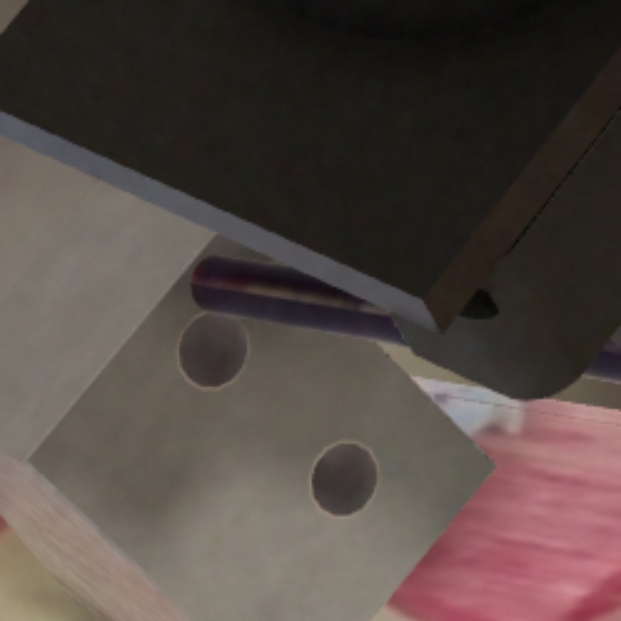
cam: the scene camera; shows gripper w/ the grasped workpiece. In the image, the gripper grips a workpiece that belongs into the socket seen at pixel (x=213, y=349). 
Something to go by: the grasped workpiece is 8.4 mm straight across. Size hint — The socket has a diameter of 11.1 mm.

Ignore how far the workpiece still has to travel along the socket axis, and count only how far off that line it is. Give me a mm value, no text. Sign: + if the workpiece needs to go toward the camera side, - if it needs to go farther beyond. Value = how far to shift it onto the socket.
-6
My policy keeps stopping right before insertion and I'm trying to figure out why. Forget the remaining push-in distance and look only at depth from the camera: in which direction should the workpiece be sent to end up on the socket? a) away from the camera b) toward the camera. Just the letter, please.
a
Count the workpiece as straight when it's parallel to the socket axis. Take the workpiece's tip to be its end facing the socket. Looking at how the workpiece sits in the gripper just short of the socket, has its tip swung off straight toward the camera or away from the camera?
Its tip has swung 3.3° toward the camera.
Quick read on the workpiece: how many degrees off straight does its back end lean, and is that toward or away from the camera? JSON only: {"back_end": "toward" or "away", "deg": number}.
{"back_end": "away", "deg": 3.3}
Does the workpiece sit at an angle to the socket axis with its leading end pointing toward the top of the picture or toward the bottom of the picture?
down
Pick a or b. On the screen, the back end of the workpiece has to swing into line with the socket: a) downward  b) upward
a
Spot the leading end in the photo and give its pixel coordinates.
[213, 283]
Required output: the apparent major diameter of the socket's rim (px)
76 px
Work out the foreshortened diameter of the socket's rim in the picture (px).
66 px
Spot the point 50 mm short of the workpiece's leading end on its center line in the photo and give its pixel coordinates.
[410, 315]
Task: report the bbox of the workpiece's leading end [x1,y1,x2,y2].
[188, 255, 238, 312]
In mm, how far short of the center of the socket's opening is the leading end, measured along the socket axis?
5 mm
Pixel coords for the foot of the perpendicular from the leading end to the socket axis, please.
[228, 355]
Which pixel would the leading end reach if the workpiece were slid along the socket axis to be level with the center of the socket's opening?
[198, 278]
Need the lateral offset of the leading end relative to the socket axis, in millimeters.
11 mm
